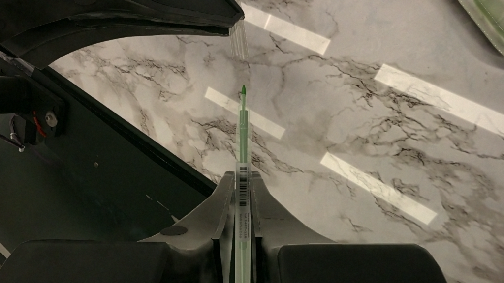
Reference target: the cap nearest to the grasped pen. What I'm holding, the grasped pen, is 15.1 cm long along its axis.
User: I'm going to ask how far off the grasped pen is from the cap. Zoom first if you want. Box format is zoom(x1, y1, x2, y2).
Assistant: zoom(190, 40, 290, 140)
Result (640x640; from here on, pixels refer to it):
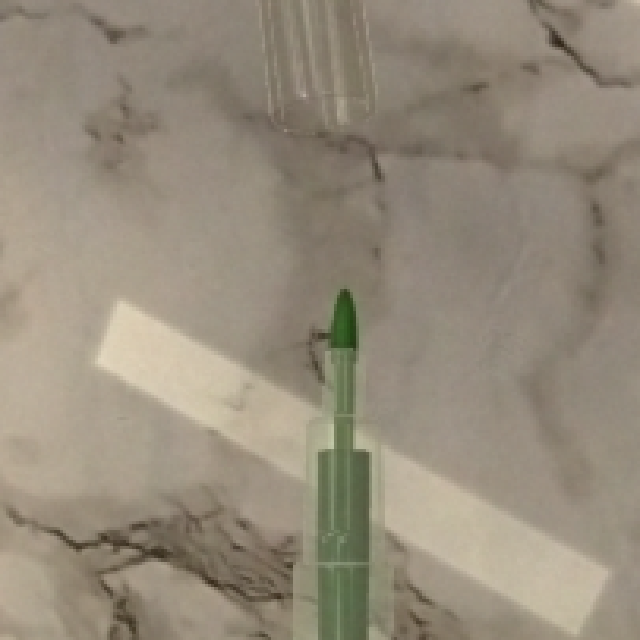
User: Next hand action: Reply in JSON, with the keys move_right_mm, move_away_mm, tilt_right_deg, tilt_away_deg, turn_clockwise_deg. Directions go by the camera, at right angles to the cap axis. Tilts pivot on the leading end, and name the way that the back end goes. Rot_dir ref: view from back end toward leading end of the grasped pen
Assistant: {"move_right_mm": 0.4, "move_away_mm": -0.3, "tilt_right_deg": 8, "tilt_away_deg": -1, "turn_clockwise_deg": 0}
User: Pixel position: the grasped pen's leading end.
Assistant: x=345, y=287
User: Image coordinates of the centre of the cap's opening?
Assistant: x=325, y=114
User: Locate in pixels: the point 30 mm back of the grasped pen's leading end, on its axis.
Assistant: x=343, y=594
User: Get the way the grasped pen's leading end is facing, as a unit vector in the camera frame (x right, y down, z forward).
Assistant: [0.01, -1.00, -0.05]
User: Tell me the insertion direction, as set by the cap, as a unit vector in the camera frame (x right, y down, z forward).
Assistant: [-0.14, -0.99, -0.03]
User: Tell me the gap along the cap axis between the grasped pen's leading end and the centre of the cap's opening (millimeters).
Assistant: 16.7 mm
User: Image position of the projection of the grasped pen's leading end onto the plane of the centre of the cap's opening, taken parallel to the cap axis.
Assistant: x=321, y=116
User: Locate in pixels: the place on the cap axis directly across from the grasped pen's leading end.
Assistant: x=349, y=285
